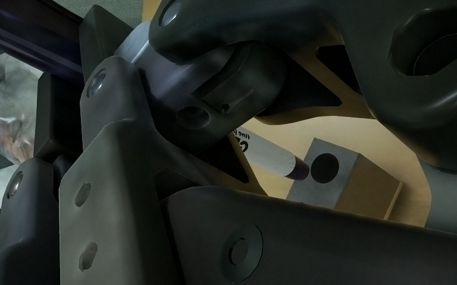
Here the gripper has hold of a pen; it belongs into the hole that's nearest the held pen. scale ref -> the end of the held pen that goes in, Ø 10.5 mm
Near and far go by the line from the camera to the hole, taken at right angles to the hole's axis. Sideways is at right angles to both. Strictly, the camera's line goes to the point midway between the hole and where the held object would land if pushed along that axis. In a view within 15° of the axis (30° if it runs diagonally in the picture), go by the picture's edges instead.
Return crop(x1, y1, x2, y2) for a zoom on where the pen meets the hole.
crop(250, 150, 360, 260)
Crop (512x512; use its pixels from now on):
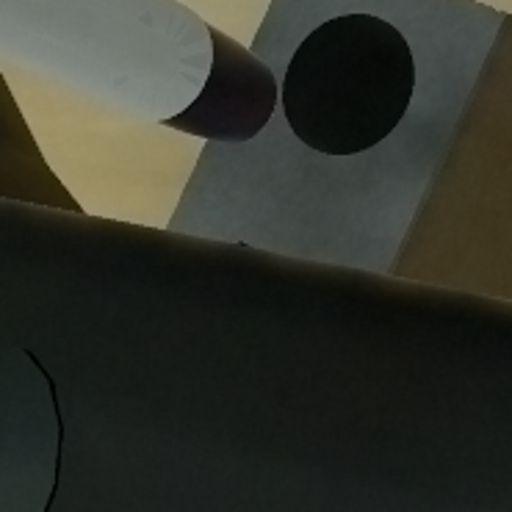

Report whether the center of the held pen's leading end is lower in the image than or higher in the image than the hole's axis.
Lower

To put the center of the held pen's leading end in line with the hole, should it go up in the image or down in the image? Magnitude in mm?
Up, 6.1 mm

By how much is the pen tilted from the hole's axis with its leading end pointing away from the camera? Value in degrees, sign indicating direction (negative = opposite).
0

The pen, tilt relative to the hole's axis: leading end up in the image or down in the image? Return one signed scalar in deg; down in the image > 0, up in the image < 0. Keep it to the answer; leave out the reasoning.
-1

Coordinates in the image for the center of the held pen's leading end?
(248, 104)

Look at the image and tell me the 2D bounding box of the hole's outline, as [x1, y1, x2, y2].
[282, 13, 414, 155]

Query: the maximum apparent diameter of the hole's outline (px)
147 px

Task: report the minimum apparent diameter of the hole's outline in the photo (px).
124 px

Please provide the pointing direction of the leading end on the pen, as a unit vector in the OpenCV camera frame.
[0.63, 0.30, 0.71]

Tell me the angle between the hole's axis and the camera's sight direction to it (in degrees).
33 degrees

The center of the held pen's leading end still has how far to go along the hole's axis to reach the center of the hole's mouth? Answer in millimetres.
16.2 mm

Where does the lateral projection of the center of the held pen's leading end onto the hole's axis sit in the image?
(261, 34)

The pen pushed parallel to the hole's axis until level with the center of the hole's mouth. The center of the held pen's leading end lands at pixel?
(335, 150)

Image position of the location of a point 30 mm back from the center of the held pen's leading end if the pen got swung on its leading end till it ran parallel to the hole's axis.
(57, 2)
